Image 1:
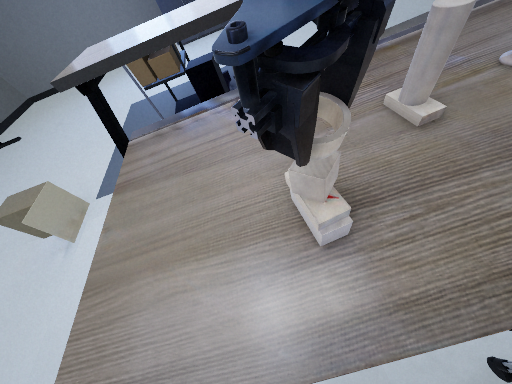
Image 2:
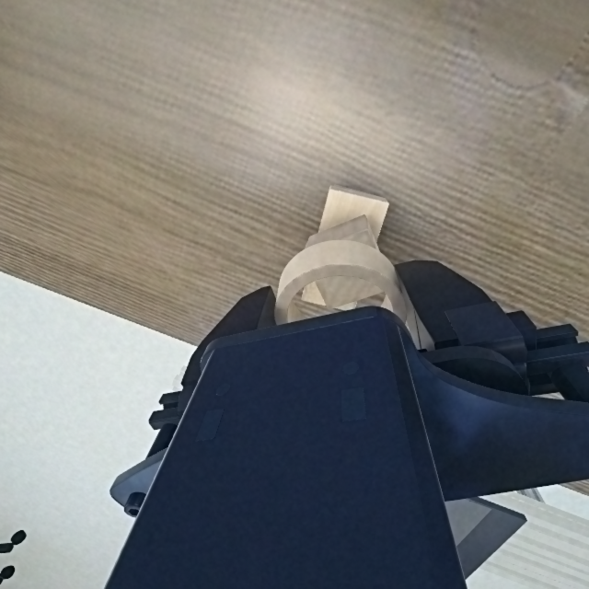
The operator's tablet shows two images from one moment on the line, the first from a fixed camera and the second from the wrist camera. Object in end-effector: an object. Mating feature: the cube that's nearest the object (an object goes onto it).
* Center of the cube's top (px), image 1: (314, 160)
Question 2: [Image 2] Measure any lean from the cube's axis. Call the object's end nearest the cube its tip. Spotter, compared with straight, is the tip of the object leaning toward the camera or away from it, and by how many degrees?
Toward the camera, 13°
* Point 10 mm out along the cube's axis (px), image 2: (347, 280)
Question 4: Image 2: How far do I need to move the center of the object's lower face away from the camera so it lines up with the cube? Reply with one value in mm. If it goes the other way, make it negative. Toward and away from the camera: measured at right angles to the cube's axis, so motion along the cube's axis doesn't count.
+1.6
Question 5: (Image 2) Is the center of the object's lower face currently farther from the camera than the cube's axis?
No
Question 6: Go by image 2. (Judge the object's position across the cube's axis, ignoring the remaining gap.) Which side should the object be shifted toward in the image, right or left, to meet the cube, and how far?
Right, 3.2 mm
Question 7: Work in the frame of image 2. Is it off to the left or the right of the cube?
left
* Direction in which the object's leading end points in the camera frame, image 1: [0.07, 0.44, 0.89]
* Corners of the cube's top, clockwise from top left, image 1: (304, 143), (341, 150), (325, 181), (287, 169)
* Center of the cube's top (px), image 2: (347, 272)
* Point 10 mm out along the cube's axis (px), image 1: (314, 150)
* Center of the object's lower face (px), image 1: (308, 134)
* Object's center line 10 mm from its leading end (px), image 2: (339, 309)
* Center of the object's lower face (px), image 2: (338, 291)
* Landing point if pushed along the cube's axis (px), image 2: (339, 268)
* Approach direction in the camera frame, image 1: [0.25, 0.56, 0.79]
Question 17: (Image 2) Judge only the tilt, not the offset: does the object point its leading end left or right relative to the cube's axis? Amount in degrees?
3° left
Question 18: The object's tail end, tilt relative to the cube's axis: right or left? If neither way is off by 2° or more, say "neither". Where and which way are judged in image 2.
Right
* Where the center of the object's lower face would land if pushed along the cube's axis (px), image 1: (309, 161)
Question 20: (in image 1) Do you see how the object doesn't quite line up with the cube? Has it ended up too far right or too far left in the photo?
It's ended up too far left.
